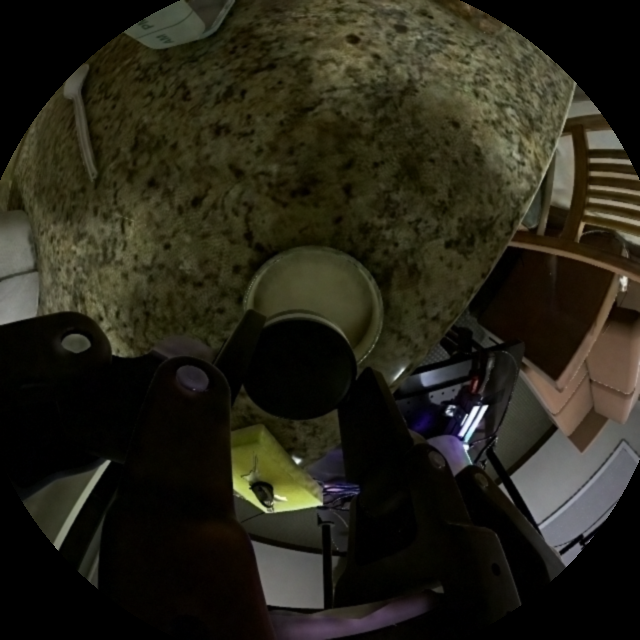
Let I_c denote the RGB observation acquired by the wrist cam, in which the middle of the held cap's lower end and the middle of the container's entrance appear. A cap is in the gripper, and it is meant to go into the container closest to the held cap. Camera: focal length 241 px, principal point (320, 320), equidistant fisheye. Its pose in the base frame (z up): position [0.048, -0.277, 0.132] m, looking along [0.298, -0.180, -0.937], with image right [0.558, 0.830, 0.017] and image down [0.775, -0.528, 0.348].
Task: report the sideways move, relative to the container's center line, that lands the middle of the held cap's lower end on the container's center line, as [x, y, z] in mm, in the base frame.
[0.2, 6.2, 0.0]

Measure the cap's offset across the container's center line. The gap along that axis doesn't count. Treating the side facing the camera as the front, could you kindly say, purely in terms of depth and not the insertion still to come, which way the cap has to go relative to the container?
Toward the front

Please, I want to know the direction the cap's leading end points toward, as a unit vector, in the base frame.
[-0.03, -0.10, -0.99]

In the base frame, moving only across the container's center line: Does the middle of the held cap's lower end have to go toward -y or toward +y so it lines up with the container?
+y

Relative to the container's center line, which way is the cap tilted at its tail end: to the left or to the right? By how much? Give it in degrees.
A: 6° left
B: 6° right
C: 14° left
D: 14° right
B

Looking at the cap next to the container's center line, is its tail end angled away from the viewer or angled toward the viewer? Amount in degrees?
2° toward
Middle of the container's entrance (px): (312, 319)
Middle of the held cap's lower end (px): (297, 359)
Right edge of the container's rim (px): (379, 325)
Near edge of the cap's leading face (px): (301, 308)
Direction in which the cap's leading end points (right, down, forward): [-0.12, -0.32, 0.94]
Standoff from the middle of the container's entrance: 34.3 mm
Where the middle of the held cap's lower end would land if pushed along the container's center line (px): (302, 325)
